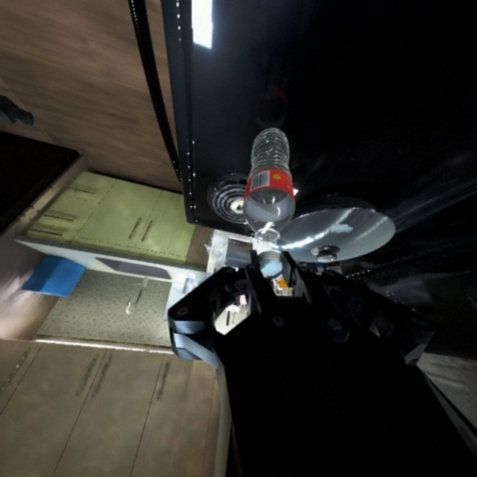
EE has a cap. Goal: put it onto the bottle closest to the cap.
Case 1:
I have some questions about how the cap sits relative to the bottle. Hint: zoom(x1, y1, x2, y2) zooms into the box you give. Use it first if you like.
zoom(230, 190, 330, 290)
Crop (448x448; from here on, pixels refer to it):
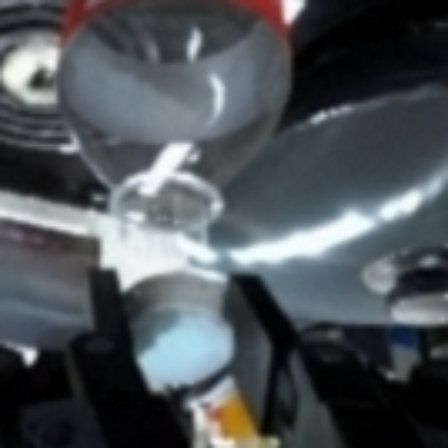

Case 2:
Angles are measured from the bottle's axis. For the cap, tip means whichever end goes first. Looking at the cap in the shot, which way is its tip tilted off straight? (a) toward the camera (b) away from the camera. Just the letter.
b

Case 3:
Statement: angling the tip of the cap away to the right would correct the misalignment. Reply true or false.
true

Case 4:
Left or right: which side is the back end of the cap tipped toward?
Right

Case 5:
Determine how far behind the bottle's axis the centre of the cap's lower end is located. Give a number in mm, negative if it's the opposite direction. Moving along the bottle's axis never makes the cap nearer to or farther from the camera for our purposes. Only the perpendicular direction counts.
2.2

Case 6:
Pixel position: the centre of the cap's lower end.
[170, 313]

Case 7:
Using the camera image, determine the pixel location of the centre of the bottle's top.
[162, 240]

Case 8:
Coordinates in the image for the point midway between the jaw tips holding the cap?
[167, 306]

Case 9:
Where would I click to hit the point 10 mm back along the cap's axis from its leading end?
[176, 345]

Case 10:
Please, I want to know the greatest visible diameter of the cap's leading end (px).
120 px

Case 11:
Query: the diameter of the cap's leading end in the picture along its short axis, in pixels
80 px

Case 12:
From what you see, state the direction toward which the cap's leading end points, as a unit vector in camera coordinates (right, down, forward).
[0.02, -0.63, 0.78]

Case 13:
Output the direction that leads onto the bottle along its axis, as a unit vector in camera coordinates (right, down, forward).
[0.11, -0.87, 0.49]

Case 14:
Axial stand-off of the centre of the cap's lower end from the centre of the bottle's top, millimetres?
18.7 mm

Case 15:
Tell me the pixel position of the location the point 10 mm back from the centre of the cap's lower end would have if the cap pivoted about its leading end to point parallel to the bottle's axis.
[169, 353]

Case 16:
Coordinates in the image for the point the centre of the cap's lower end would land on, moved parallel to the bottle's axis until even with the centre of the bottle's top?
[171, 244]

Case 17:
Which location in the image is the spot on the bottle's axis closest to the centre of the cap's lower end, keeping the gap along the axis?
[161, 309]
